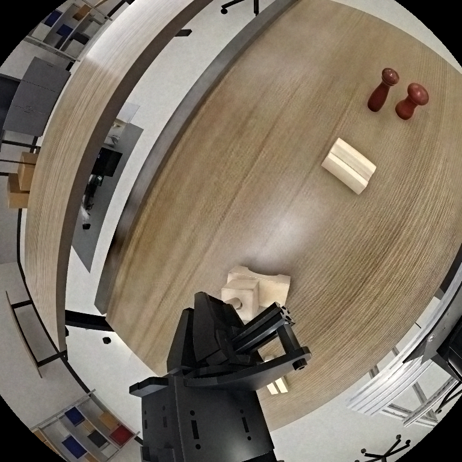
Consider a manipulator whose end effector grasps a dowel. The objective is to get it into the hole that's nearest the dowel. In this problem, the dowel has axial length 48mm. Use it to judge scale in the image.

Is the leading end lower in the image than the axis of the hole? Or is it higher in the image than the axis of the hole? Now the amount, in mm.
Higher, 5.0 mm
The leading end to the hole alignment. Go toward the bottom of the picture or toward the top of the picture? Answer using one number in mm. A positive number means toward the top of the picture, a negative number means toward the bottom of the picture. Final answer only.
-5.0
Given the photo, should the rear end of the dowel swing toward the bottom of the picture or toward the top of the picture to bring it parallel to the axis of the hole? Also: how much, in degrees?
Unclear from this view: somewhere between 12° up and 18° down. A closer look or another angle would help.
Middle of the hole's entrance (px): (237,305)
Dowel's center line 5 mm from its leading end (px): (233,303)
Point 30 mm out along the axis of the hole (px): (225,320)
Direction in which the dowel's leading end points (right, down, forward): [0.45, 0.14, 0.88]
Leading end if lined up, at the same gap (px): (235,307)
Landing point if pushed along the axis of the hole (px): (238,300)
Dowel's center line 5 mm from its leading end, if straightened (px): (234,304)
